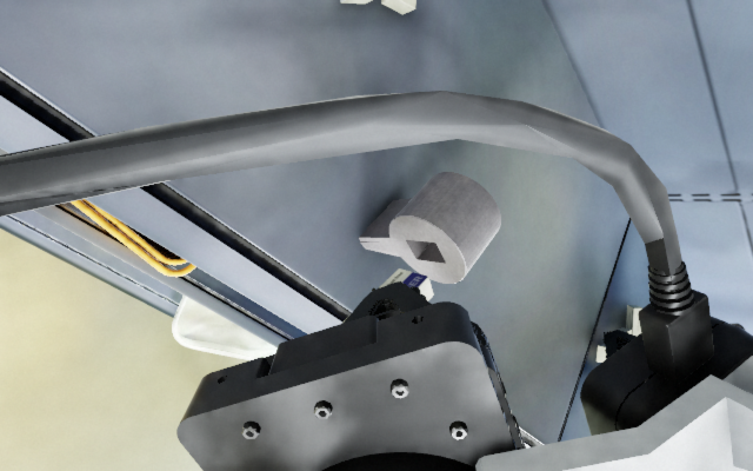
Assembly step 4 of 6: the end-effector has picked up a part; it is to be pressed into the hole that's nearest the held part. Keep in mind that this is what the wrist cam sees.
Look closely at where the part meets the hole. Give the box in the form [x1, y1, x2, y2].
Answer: [370, 200, 490, 320]
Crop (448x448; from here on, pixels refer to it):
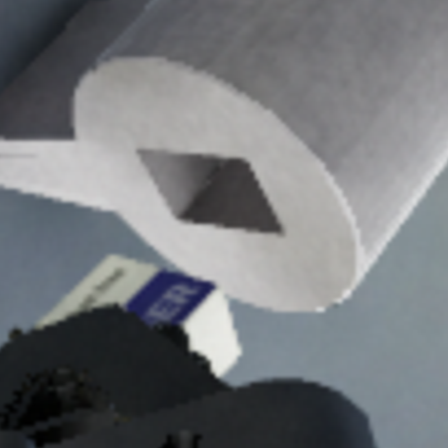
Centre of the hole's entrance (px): [209, 191]
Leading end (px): [175, 302]
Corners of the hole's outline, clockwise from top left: [134, 147], [246, 158], [287, 236], [175, 221]
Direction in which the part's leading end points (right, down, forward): [0.63, -0.54, 0.55]
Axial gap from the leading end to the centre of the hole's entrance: 19.8 mm
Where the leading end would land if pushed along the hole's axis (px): [263, 191]
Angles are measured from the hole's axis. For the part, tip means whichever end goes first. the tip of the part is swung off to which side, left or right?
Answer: right
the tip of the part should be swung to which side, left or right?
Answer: left
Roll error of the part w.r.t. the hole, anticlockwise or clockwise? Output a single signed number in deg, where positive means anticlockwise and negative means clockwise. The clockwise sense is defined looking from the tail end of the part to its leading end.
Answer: -8
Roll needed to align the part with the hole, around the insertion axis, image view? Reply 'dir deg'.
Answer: ccw 8
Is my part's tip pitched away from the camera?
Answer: Yes.
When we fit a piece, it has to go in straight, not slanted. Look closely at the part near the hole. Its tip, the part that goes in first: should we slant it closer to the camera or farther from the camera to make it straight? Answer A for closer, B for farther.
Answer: A
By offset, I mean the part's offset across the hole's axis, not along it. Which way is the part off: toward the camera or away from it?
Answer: Toward the camera, 8.2 mm.
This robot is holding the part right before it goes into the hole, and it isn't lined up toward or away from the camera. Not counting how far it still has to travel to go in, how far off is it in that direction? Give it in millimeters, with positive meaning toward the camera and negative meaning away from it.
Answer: +8.2 mm
